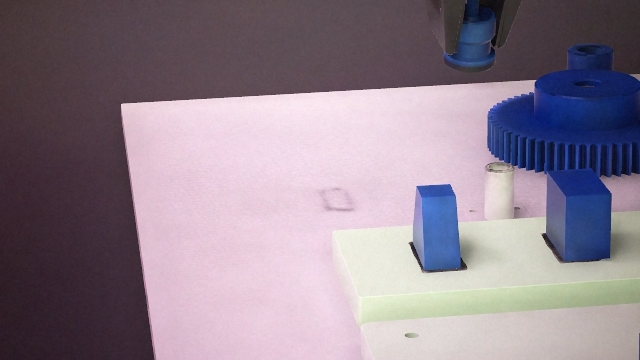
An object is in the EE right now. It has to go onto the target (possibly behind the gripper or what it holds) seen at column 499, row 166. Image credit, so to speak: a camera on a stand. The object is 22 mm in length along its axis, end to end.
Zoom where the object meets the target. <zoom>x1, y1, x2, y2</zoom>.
<zoom>390, 0, 630, 240</zoom>
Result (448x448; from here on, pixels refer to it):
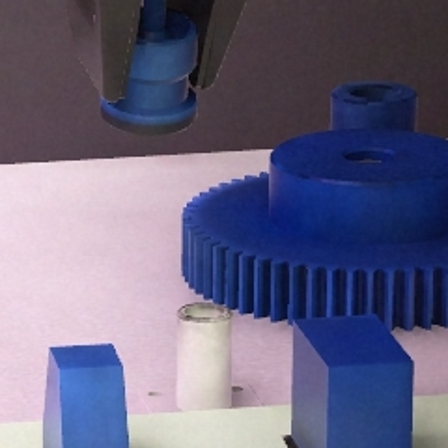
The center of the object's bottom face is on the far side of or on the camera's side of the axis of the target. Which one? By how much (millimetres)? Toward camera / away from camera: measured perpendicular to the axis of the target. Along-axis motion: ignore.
camera's side, 2.4 mm
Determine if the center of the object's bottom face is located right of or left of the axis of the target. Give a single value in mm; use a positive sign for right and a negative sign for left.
-8.5
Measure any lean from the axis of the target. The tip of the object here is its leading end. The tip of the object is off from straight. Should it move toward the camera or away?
toward
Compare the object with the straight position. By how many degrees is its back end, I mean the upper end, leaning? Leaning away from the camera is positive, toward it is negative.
-11°
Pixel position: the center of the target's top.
(204, 310)
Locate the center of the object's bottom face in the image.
(148, 115)
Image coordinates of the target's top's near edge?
(204, 319)
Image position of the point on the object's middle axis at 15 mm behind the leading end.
(153, 23)
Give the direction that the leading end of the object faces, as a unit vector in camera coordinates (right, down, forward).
[-0.02, 0.87, 0.50]
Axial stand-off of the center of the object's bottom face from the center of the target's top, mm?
31.1 mm
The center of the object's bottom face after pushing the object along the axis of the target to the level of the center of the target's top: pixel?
(147, 315)
